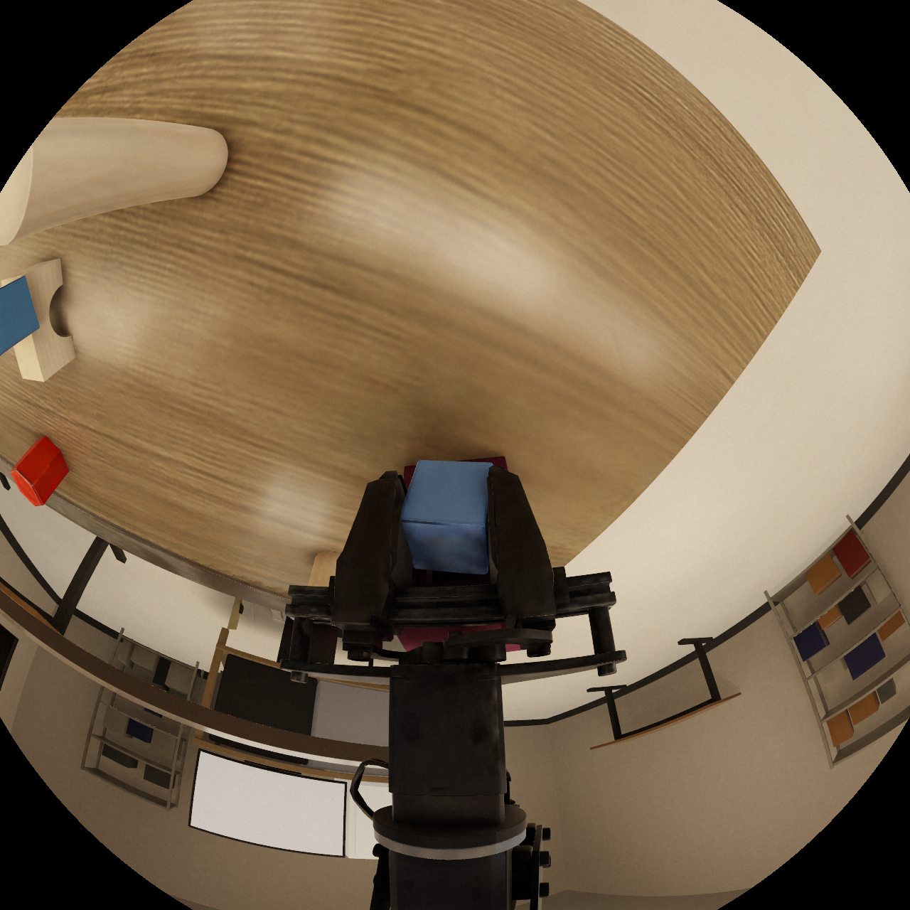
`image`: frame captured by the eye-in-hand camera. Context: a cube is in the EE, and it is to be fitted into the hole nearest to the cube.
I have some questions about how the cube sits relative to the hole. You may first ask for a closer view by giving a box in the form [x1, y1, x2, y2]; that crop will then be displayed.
[380, 460, 530, 610]
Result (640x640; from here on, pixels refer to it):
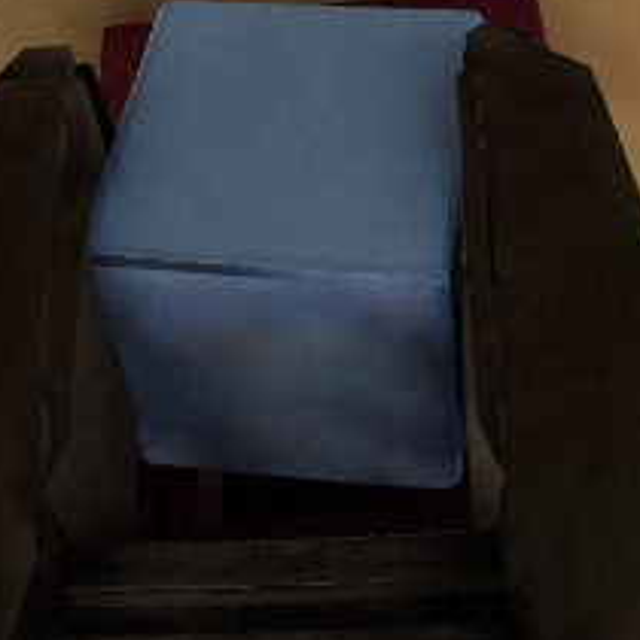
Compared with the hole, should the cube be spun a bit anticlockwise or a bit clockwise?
anticlockwise
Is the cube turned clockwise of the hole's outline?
Yes.
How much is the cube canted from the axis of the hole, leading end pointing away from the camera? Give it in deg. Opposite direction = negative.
0.7
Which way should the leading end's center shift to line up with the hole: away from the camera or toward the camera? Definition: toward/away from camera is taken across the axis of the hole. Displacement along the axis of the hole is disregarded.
Toward
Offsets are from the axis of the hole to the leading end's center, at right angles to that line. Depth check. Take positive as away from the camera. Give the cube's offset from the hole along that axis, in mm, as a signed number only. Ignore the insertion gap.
+1
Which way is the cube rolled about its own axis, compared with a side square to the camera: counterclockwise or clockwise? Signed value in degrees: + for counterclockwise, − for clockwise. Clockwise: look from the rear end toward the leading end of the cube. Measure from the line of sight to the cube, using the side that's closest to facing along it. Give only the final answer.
-16.8
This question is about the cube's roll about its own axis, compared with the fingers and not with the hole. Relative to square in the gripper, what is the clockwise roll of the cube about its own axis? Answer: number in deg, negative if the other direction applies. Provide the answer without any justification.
9.6
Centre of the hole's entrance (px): (354, 376)
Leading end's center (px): (323, 349)
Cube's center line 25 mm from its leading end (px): (292, 164)
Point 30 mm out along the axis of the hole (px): (324, 152)
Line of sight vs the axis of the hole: 36.4°
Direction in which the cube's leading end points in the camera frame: [0.10, 0.76, 0.64]
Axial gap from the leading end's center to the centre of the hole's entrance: 3 mm
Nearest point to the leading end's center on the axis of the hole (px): (351, 354)
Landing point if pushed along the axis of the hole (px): (327, 371)
